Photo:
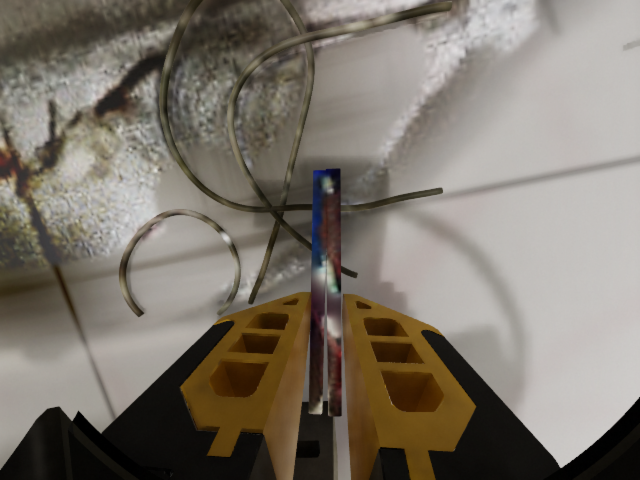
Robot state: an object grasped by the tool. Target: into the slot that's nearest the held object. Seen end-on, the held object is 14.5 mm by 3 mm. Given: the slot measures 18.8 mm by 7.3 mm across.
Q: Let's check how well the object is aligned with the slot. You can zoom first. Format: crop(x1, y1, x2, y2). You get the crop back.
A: crop(220, 250, 450, 480)
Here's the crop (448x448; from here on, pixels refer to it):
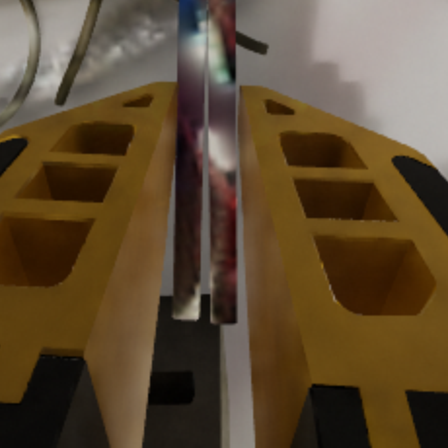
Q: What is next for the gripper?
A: Tilt the object's tail end 5° to the left and 4° nearer to the camera, pivoting on its leading end. Shift the object 12.9 mm to the left. Then slide it straight in.
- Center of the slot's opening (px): [154, 387]
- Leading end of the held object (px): [204, 318]
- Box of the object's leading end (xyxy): [172, 312, 237, 325]
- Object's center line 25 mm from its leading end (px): [205, 212]
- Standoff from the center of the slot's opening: 15.5 mm
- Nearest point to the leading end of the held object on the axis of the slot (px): [147, 328]
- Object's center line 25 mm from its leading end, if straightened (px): [196, 218]
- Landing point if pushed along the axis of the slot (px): [210, 377]
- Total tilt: 7°
